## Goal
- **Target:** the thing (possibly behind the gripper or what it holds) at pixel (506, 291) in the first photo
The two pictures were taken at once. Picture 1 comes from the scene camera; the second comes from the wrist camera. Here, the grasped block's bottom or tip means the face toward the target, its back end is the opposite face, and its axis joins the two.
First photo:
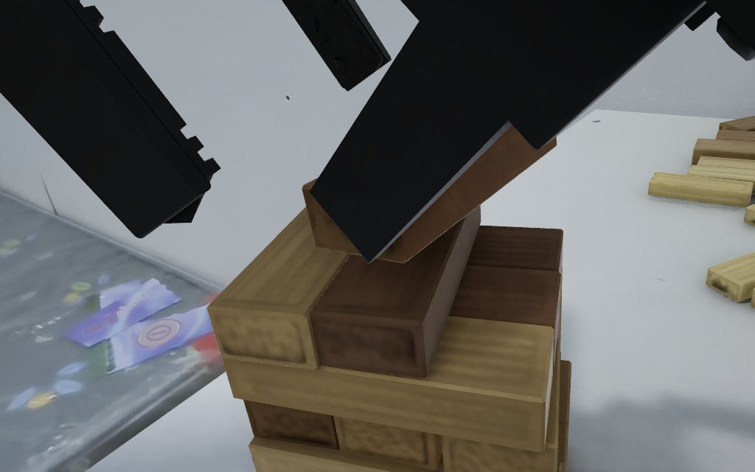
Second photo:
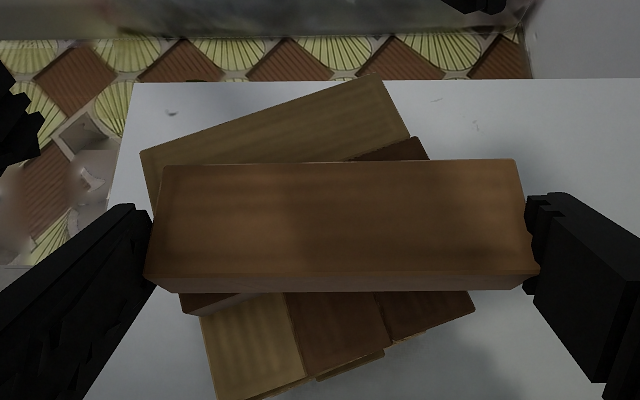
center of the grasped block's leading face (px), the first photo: [451, 191]
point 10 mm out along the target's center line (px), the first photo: [506, 252]
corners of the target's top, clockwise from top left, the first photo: [466, 263], [560, 269], [555, 325], [447, 315]
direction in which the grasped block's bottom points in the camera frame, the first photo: [0.18, 0.90, 0.39]
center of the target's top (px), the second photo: [336, 314]
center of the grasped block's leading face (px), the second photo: [337, 238]
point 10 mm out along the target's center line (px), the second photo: [336, 311]
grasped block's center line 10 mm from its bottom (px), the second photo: [337, 220]
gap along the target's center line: 21.9 mm
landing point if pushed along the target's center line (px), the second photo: [337, 260]
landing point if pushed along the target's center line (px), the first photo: [456, 275]
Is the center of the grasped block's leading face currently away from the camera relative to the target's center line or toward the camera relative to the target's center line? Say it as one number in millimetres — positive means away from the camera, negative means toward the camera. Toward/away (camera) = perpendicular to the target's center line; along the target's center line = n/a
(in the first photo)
+7.2
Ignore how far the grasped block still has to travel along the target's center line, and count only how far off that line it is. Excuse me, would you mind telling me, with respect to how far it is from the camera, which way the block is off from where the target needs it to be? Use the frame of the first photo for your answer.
Too far from the camera
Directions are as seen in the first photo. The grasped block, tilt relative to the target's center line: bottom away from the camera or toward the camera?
toward
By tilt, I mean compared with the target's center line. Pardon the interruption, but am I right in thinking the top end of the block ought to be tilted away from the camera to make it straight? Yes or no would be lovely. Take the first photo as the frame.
No
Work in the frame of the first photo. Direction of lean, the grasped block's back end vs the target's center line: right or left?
left
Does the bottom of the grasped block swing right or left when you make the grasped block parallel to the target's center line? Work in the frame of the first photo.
left
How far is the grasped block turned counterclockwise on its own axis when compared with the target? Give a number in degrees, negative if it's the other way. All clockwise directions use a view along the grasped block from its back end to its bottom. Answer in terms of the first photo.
-19.4
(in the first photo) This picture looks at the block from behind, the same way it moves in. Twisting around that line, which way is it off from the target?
Clockwise.
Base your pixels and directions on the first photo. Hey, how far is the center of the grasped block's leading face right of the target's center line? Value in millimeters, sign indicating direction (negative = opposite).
-11.4
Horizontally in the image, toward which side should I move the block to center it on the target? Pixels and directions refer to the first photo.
The right.
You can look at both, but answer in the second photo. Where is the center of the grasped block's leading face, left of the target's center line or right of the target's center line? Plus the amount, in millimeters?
right, 0.5 mm
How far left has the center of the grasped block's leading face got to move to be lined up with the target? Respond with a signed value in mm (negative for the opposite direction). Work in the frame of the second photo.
+0.5
